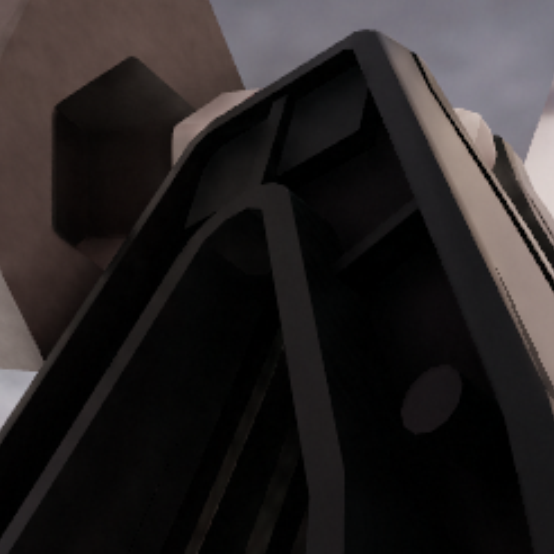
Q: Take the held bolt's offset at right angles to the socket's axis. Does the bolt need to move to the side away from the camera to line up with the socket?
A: No

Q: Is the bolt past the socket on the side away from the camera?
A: Yes
